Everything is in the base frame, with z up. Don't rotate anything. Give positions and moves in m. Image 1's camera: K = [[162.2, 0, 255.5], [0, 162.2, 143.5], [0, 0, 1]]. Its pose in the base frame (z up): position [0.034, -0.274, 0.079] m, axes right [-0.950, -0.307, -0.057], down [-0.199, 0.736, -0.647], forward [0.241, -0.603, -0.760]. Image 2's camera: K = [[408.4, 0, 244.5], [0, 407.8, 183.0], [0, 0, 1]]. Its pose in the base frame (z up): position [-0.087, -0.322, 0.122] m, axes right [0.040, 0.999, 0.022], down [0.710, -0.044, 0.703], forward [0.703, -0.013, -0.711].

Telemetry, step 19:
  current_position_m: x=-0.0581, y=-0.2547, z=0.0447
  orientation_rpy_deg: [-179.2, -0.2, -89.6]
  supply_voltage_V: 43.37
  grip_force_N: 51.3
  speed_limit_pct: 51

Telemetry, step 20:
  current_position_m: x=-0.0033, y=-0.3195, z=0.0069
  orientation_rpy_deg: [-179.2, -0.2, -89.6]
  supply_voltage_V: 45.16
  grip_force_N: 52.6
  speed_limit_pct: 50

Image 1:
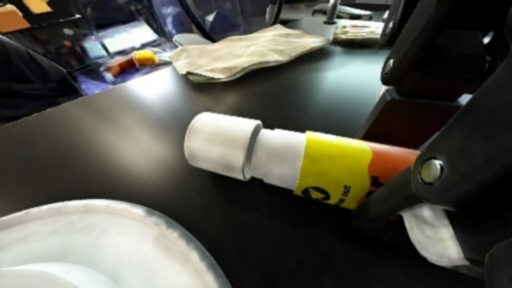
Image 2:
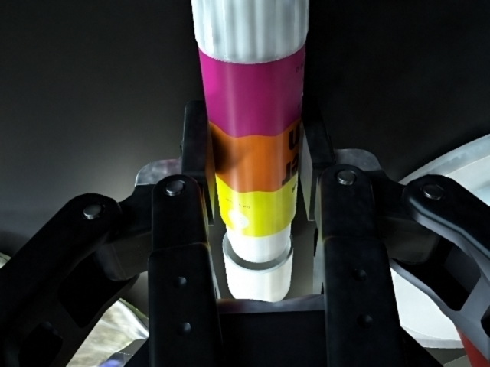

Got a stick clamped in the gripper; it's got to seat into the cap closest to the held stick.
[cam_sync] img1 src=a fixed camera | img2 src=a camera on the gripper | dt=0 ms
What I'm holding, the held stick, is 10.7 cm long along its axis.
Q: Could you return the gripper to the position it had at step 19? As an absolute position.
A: x=-0.0581, y=-0.2547, z=0.0447
